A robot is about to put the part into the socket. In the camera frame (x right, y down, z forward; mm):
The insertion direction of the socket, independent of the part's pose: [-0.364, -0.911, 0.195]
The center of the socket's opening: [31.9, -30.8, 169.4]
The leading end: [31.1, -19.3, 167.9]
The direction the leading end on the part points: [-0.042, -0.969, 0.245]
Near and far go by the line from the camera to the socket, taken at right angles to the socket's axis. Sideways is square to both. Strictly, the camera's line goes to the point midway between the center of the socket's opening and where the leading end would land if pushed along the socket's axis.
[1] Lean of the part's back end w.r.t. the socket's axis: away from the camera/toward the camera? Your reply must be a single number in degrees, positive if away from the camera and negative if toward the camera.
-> -8
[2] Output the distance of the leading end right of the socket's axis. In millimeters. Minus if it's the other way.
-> -5.0
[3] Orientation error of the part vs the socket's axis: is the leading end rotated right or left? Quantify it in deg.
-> Right, 17 degrees
